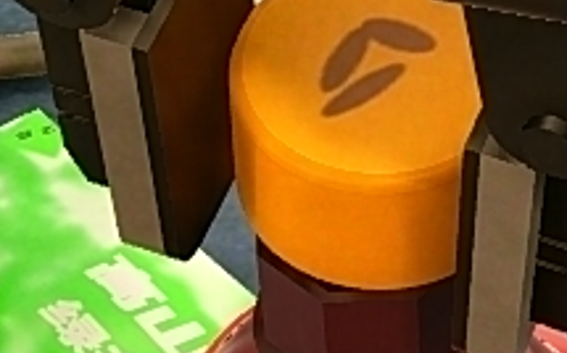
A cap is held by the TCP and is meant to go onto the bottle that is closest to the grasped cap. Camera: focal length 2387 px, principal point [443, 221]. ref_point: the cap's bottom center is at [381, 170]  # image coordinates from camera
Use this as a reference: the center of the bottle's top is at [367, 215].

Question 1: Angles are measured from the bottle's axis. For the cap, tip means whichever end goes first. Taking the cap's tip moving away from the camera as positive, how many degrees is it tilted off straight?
6°
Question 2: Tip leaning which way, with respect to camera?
Away from the camera.
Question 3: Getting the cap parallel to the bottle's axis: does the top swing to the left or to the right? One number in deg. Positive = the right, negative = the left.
-1
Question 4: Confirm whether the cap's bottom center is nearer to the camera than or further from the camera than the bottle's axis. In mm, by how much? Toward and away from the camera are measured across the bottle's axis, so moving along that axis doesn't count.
2 mm further
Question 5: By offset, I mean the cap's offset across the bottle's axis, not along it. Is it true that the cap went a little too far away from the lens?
Yes
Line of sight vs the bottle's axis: 42 degrees
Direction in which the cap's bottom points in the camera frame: [-0.01, 0.58, 0.82]
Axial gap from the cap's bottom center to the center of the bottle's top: 5 mm
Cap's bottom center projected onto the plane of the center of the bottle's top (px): [382, 199]
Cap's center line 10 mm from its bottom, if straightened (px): [378, 103]
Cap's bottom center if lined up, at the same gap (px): [366, 185]
